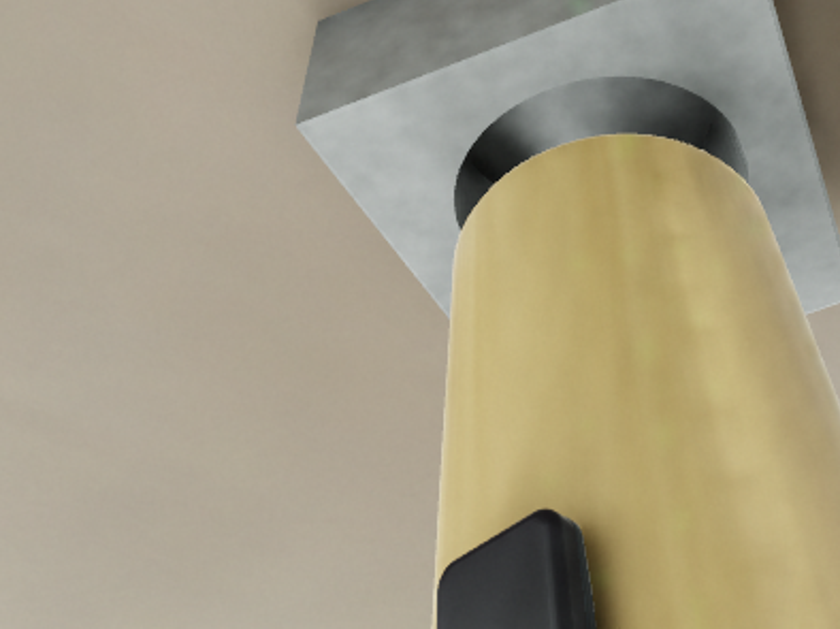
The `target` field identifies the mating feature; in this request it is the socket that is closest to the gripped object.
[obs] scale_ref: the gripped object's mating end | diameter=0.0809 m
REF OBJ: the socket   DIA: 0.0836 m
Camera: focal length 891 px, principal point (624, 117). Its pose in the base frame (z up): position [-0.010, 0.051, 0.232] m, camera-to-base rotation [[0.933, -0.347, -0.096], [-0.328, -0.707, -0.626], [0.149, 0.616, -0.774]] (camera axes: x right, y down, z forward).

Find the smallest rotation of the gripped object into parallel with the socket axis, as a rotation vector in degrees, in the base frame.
[6, -1, 0]

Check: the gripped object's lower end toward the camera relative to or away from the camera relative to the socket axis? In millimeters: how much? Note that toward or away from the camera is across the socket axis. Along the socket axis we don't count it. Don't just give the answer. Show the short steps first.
Leading end at (614, 260), socket at (604, 197)
Gap along the axis ≈ 27.7 mm
Pushed straight in, it lands at (600, 187)
Its miss has a component of 10.0 px toward the camera
Scale that way ≈ 2.57 px/mm
Offset = 10.0 / 2.57 = 3.9 mm
Answer: toward, 3.9 mm

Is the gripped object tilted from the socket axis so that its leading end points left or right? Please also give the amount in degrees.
right, 1 degree

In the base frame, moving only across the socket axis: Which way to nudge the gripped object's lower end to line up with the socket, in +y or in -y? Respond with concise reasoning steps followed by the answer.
Move right ≈ 0.5 mm, along [0.98, -0.21, 0.00]
Move away from the camera ≈ 3.9 mm, along [-0.21, -0.98, 0.00]
y: 0.5 × -0.21 + 3.9 × -0.98 = -3.9 mm
Answer: -y

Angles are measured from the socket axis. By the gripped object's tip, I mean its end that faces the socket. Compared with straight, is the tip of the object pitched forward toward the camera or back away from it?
The tip is pitched back away from the camera.

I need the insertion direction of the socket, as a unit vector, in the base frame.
[0.00, 0.00, -1.00]
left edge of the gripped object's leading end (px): (461, 289)
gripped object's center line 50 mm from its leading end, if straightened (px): (647, 434)
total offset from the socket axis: 3.9 mm
